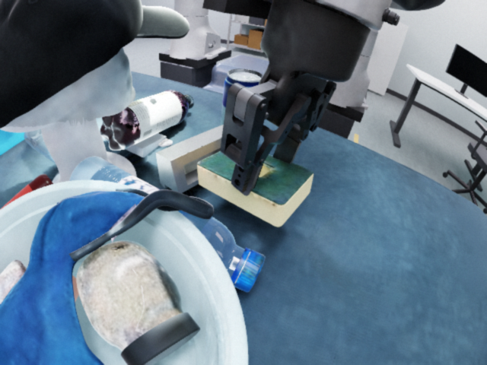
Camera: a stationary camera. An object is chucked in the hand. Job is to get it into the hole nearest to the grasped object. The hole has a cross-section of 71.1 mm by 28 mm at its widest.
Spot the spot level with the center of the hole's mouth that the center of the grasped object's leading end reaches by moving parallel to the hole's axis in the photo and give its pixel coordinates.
x=206, y=157

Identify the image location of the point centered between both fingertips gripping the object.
x=263, y=174

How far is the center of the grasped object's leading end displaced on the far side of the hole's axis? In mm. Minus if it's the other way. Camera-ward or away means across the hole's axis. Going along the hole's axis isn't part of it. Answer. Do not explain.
-7

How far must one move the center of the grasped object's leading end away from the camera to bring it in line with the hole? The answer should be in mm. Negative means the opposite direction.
+7

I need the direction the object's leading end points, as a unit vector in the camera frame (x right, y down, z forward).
[-0.78, -0.36, 0.52]

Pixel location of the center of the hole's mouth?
x=207, y=164

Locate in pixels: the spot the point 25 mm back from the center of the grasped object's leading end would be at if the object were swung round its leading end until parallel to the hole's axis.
x=231, y=168

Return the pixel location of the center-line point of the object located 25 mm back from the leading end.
x=233, y=168

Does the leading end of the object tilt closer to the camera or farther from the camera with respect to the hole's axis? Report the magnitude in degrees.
8° closer

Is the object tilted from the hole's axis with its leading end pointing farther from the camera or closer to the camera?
closer

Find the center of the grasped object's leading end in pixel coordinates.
x=217, y=162

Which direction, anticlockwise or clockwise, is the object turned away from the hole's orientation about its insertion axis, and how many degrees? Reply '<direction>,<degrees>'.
clockwise,3

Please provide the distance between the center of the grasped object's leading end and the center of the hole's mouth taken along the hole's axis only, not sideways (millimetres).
23
